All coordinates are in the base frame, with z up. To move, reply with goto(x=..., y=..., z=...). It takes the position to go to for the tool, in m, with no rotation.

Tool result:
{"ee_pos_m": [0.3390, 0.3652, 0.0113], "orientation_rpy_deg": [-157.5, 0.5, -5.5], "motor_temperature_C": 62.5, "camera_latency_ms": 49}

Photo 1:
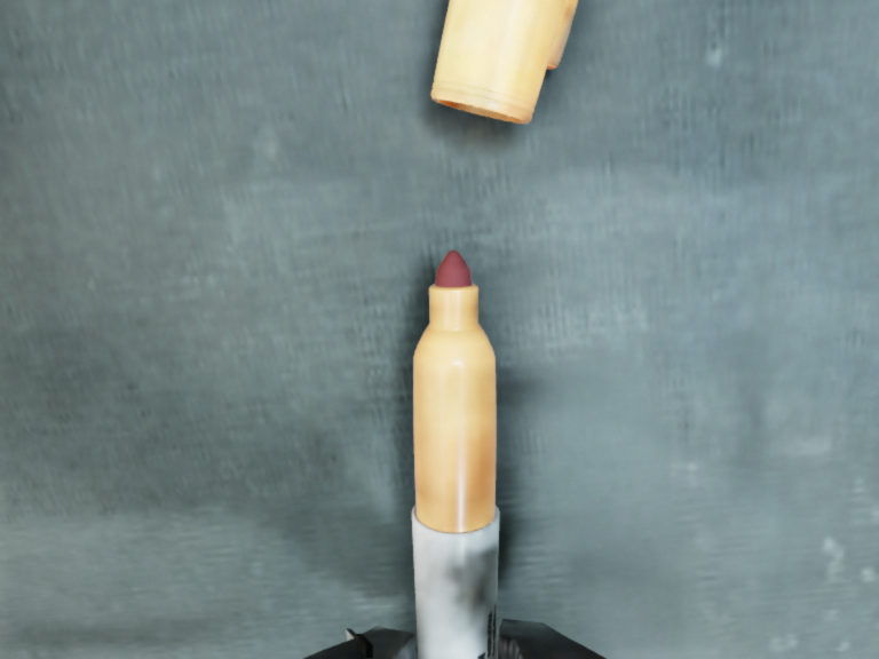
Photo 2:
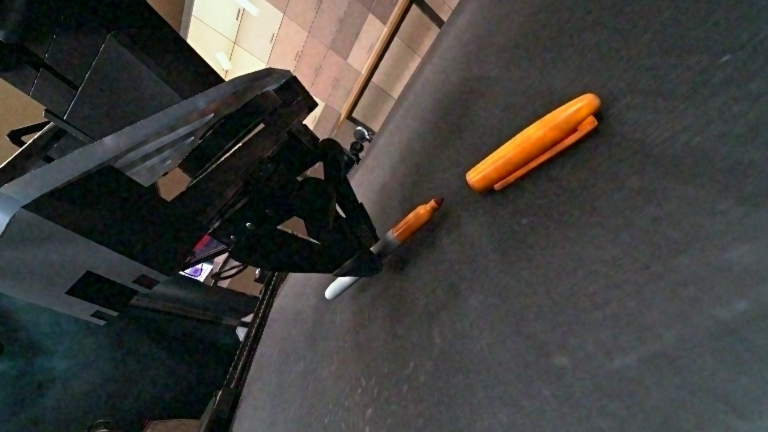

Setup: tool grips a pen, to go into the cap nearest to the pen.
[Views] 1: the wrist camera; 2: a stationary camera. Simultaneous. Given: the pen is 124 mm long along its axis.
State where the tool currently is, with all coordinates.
[0.3390, 0.3652, 0.0113]
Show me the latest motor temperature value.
62.5 C
